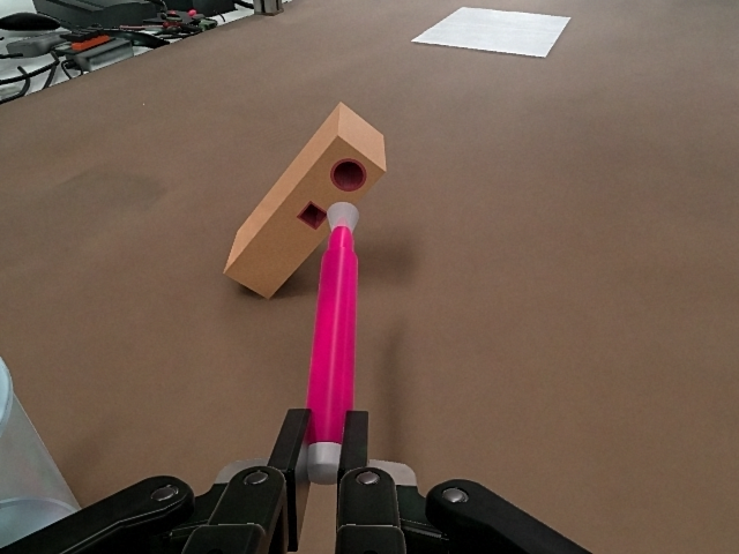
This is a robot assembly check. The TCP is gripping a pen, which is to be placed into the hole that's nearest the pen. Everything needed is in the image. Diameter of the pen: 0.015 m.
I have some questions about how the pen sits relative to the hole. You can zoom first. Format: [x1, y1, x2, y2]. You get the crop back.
[250, 120, 430, 300]
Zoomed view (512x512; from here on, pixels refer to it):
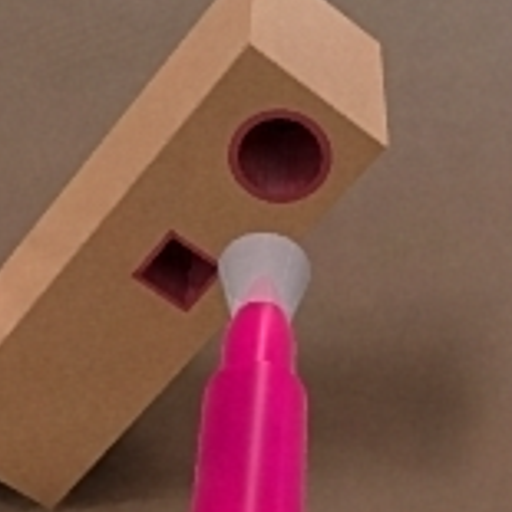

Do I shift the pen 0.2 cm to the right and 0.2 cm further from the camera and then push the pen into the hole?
No. Swing the pen's back end 4° nearer to the camera, pivoting on its leading end. Then make that move, and guide it straight in.
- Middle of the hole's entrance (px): x=280, y=157
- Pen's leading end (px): x=264, y=264
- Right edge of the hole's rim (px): x=322, y=159
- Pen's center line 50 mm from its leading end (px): x=250, y=469
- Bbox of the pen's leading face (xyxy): [222, 228, 307, 298]
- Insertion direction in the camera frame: [-0.01, -0.61, 0.79]
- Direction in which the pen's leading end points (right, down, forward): [0.00, -0.66, 0.75]
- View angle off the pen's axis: 35°
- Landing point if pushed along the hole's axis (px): x=271, y=144
